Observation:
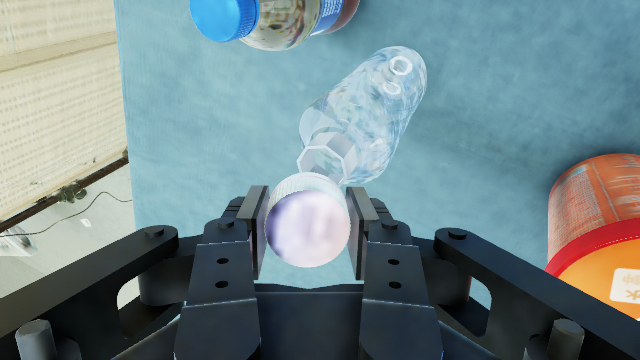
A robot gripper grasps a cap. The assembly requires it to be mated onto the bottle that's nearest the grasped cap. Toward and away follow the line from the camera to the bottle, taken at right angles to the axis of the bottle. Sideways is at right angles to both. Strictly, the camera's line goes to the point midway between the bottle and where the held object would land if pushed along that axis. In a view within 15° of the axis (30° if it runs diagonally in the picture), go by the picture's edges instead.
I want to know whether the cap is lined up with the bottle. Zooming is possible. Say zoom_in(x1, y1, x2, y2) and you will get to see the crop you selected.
zoom_in(240, 80, 420, 260)
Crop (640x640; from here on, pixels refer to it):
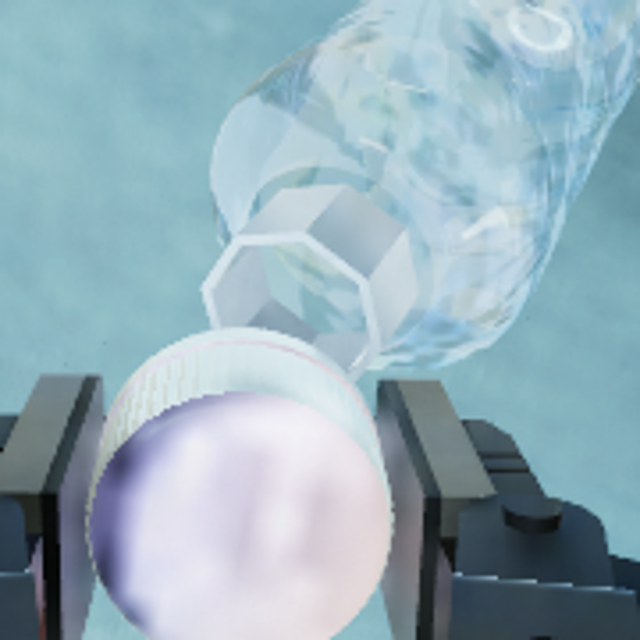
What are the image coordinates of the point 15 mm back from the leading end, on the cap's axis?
(240, 514)
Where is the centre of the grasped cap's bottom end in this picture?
(240, 461)
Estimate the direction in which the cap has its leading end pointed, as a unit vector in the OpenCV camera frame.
[-0.03, -0.30, 0.95]
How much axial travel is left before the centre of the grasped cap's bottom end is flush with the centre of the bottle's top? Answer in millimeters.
33.2 mm
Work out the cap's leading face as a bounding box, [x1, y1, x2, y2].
[101, 327, 379, 586]
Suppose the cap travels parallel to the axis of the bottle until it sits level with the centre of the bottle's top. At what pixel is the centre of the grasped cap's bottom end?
(338, 328)
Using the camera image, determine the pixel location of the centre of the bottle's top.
(289, 317)
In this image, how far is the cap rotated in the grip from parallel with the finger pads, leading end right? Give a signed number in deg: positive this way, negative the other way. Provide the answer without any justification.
+0.3
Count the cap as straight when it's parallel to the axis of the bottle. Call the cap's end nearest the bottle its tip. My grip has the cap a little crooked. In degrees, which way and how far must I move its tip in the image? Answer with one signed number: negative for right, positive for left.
-12.0°
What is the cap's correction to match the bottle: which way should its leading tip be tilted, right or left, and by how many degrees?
Right, 12.0 degrees
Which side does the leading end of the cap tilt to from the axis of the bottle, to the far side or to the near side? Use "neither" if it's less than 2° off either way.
Far side
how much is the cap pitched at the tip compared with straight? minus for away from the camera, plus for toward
-24.6°
